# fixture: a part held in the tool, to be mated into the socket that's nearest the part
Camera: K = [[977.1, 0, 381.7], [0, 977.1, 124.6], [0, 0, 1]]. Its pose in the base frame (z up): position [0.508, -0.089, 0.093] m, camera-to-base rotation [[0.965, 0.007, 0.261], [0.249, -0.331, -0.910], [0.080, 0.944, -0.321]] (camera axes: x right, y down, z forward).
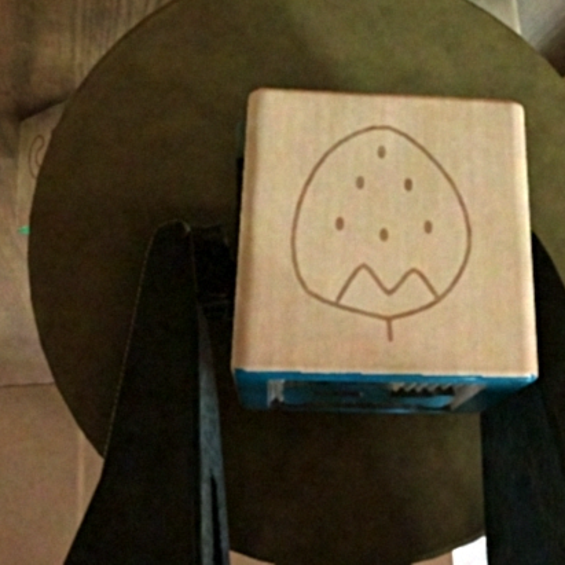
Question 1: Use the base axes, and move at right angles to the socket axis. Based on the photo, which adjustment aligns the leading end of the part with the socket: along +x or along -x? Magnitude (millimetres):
2.4 mm +x
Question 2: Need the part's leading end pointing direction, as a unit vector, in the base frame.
[0.14, -0.99, 0.06]
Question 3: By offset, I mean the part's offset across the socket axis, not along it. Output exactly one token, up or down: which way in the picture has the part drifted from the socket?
down
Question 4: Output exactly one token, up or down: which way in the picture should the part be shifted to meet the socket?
up
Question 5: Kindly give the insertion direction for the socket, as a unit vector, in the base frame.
[0.00, -1.00, 0.00]
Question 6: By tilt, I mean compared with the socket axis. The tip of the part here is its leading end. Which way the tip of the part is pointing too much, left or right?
It points too much to the right.
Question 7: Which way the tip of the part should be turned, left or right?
It should be turned to the left.
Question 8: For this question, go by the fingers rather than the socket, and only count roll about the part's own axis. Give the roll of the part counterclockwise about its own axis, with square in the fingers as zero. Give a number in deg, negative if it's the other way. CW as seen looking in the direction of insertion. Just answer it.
-1
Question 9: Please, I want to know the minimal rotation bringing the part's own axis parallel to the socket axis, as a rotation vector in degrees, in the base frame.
[4, 0, -8]
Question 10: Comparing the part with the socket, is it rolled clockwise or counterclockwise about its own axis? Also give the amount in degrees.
4 deg clockwise
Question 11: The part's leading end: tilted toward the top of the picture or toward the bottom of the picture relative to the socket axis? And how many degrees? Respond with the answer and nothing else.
3 deg down
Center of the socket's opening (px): (354, 234)
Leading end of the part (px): (363, 292)
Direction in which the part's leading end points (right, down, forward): [-0.11, 0.39, 0.92]
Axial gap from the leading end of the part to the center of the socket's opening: 12.0 mm
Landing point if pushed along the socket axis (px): (343, 307)
